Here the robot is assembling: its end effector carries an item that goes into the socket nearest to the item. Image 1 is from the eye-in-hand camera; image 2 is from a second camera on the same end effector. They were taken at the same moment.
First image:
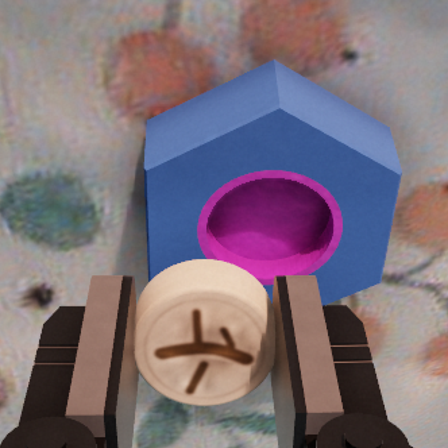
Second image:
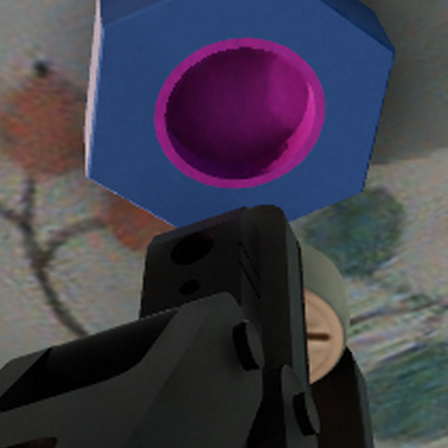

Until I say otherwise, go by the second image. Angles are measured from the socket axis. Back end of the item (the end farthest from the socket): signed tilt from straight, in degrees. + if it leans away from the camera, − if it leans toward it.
2.6°
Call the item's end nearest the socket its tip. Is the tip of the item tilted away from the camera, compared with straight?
No
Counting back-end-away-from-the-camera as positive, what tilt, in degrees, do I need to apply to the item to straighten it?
-2.6 degrees
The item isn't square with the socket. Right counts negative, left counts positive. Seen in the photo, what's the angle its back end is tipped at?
11.4°
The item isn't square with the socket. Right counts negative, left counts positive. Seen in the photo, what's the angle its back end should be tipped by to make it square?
-11.4°
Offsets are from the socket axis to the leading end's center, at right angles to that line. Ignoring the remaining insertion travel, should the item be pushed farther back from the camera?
No.
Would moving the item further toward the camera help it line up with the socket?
Yes
